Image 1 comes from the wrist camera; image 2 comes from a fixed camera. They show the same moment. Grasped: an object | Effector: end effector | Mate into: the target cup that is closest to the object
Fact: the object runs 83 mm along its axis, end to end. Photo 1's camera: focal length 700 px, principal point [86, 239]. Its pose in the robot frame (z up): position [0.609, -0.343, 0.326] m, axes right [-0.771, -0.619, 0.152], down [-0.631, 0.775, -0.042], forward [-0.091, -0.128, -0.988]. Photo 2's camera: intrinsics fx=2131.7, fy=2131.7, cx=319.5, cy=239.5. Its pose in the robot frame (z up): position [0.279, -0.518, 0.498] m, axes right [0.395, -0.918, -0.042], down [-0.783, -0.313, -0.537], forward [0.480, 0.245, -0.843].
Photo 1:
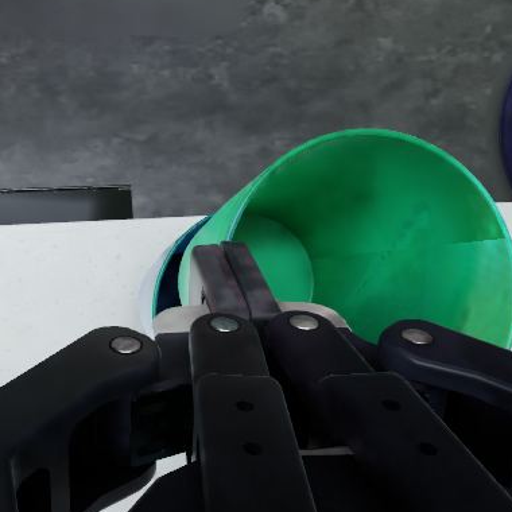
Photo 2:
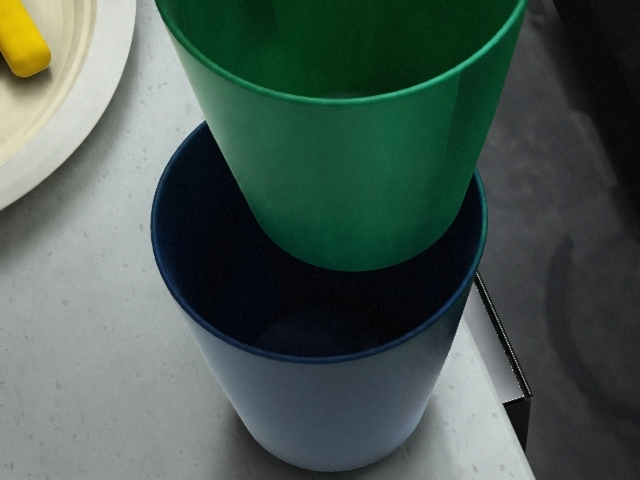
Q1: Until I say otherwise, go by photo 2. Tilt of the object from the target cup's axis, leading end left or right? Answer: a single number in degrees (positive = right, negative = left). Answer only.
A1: 0
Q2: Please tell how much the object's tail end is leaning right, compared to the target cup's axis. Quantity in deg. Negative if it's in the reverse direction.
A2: 0
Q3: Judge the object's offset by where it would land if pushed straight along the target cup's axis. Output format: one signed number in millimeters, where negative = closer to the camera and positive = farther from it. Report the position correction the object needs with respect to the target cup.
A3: -7.4
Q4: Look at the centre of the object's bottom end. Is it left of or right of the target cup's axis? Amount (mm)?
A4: 9.3 mm right
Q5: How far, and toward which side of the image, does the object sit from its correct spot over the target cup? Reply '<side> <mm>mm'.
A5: right 9.3mm
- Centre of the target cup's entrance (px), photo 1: [258, 311]
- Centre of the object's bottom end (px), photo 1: [247, 282]
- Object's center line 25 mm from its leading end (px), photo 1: [275, 284]
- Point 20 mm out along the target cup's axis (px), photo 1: [281, 315]
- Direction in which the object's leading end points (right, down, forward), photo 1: [-0.14, 0.04, 0.99]
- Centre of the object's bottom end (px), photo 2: [356, 179]
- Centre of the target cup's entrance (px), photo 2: [318, 214]
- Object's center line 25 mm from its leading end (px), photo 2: [352, 116]
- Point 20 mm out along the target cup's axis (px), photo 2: [314, 166]
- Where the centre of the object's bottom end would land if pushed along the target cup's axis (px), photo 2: [356, 185]
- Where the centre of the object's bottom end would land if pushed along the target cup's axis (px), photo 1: [244, 282]
